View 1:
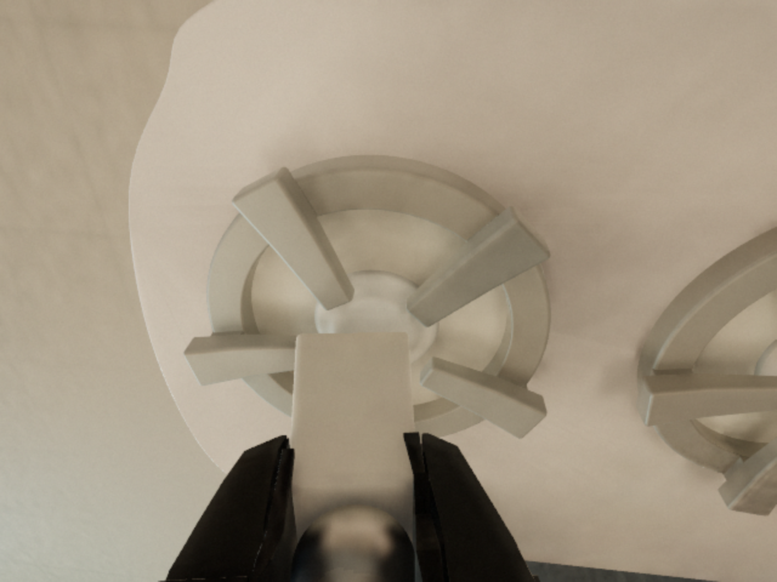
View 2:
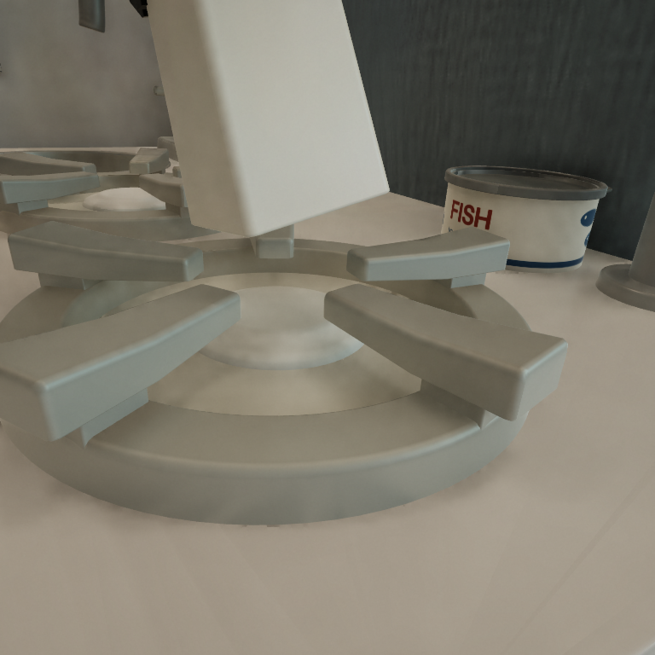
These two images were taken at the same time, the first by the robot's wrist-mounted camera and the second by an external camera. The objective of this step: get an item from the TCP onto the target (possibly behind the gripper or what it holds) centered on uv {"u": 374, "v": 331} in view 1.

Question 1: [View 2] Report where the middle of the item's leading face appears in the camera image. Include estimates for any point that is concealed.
(285, 209)
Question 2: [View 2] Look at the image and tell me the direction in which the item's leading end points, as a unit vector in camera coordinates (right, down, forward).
[0.19, 0.90, 0.39]
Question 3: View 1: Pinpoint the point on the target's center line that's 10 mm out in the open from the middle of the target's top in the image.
(371, 349)
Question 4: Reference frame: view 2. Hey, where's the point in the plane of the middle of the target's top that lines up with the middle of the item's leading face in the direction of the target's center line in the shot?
(284, 312)
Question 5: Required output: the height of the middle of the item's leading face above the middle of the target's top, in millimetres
26
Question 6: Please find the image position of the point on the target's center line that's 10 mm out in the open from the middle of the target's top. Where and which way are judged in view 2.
(278, 270)
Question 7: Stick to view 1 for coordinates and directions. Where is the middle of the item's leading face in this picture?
(353, 379)
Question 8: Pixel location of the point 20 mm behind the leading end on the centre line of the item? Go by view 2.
(265, 119)
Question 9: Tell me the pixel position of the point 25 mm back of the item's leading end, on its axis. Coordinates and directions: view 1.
(353, 429)
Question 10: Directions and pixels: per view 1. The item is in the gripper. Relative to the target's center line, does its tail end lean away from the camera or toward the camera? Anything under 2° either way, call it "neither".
Toward
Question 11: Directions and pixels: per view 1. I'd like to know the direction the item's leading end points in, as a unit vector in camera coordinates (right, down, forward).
[-0.07, -0.39, 0.92]
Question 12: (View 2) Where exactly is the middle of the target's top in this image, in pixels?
(278, 306)
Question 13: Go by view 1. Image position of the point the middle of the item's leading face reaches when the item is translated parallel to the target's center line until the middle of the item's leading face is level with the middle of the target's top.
(363, 330)
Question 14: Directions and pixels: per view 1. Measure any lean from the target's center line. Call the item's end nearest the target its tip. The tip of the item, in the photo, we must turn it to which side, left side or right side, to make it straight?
right
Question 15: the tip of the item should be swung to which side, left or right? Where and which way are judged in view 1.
right
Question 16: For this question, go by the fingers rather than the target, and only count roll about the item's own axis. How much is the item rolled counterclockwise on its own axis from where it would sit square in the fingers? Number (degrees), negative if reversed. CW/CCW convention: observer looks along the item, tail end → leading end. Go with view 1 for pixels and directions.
-1.3
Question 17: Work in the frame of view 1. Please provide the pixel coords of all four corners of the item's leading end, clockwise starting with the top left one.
(295, 333), (408, 330), (405, 421), (302, 424)
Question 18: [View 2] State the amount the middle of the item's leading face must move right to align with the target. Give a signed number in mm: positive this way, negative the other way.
-2
